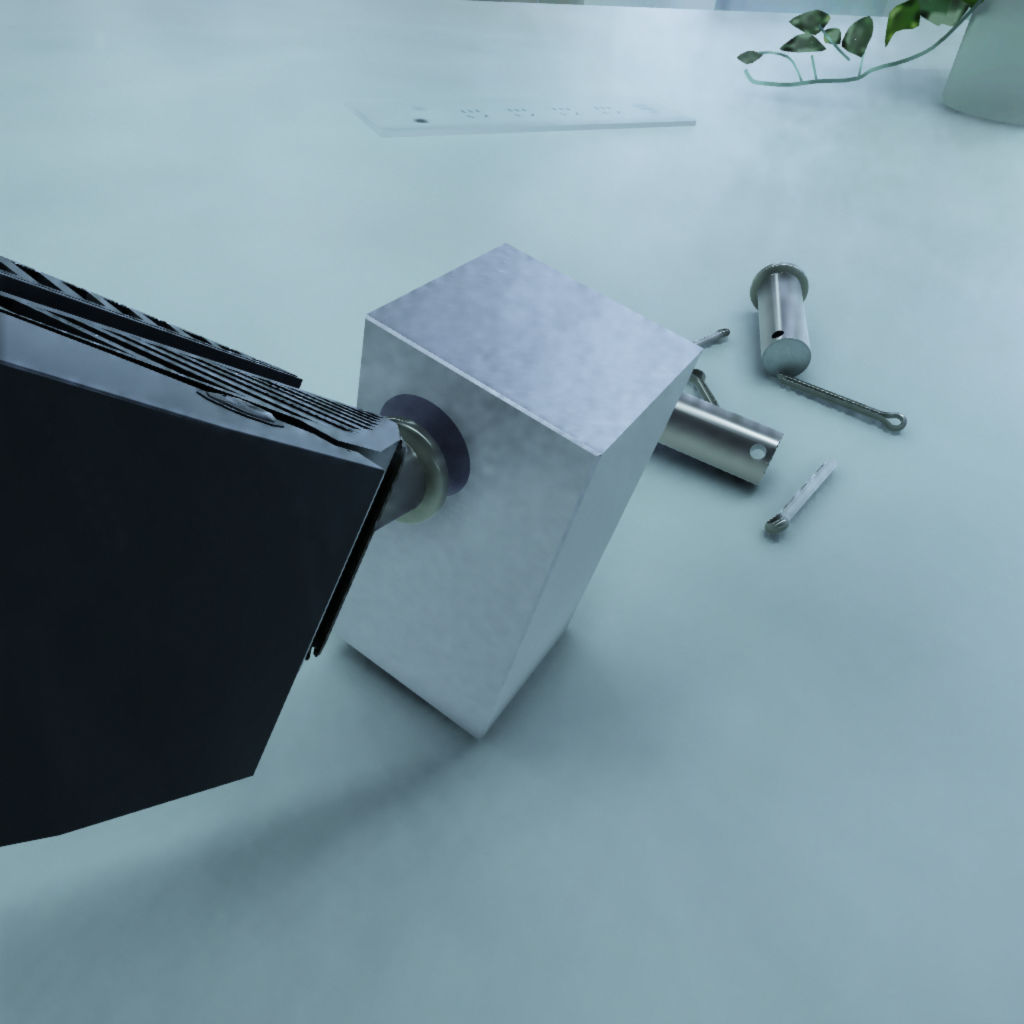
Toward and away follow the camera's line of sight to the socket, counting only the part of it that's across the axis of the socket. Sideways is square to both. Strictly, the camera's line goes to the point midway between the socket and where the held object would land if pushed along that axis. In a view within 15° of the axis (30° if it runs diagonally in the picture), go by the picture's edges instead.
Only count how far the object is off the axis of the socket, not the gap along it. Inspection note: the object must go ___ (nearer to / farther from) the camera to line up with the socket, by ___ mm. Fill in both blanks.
Nearer to, 1.4 mm

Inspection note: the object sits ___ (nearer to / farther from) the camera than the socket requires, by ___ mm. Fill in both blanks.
Farther from, 1.4 mm

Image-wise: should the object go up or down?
Up

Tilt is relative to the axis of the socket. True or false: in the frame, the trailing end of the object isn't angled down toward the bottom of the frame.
True

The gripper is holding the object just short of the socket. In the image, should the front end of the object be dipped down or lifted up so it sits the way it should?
up

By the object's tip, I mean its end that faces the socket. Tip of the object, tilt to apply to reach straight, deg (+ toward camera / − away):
8°

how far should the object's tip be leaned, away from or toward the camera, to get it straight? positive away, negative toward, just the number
-8°

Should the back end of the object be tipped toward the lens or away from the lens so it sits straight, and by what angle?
Away from the lens, 8°
